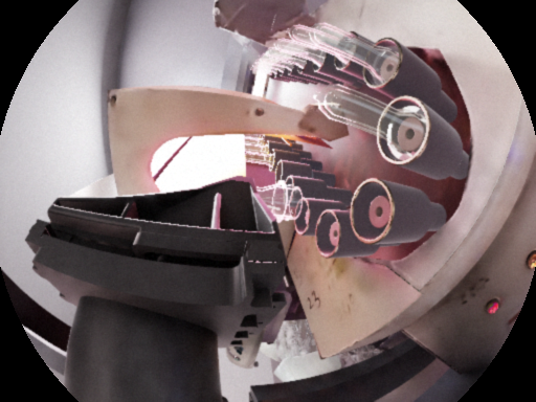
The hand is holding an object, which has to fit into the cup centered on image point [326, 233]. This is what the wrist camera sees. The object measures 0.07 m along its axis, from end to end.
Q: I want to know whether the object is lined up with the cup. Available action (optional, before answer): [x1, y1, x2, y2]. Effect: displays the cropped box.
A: [220, 120, 400, 300]
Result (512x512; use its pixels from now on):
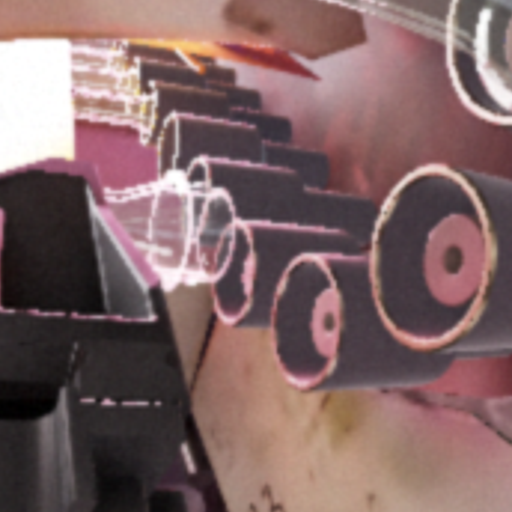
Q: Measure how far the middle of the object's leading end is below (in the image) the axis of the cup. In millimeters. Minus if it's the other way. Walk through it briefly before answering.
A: Leading end at (214, 235), cup at (302, 322)
Gap along the axis ≈ 27.6 mm
Pushed straight in, it lands at (304, 244)
Its miss has a component of 78.5 px up in the image
Scale that way ≈ 3.57 px/mm
Offset = 78.5 / 3.57 = 22.0 mm
Answer: -22.0
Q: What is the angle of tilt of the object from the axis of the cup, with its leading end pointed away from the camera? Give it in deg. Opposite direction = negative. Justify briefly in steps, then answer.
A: If it were straight, the object would be seen about 70° from end-on
It's seen about 67° from end-on
Its tail end leans 70 - 67 = 3° towards the camera, so its leading end points away from the camera
Answer: 3
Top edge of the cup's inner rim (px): (306, 261)
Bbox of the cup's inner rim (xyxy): [274, 262, 335, 382]
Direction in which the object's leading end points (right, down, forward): [0.96, 0.10, 0.26]
